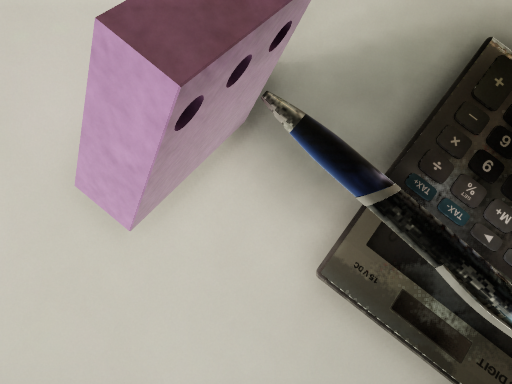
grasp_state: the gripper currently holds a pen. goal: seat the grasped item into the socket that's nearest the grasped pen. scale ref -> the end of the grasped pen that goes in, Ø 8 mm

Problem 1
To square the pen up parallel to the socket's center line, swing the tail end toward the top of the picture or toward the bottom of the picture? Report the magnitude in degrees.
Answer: 2 degrees up
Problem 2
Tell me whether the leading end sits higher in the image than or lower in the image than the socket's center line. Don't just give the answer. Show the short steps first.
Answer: Leading end at (263, 94), socket at (239, 71)
Gap along the axis ≈ 11.4 mm
Pushed straight in, it lands at (236, 72)
Its miss has a component of 2.5 px toward the bottom of the picture
Scale that way ≈ 3.1 px/mm
Offset = 2.5 / 3.1 = 0.8 mm
Final answer: Lower
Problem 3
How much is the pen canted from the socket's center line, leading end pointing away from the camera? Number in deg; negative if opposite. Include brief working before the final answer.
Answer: If it were straight, the pen would be seen about 81° from end-on
It's seen about 87° from end-on
Its tail end leans 87 - 81 = 6° further from the camera, so its leading end points nearer to the camera
Final answer: -6
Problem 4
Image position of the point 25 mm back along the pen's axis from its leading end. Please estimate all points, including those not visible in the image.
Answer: (321, 144)
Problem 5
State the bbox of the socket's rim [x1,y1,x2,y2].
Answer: [226, 54, 251, 87]
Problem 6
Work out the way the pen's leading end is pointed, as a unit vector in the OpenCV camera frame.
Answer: [-0.76, -0.65, -0.06]
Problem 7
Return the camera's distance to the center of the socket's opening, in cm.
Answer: 17.3 cm
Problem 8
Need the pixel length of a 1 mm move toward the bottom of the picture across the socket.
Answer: 3.1
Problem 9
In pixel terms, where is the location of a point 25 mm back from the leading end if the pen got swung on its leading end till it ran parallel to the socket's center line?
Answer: (324, 142)
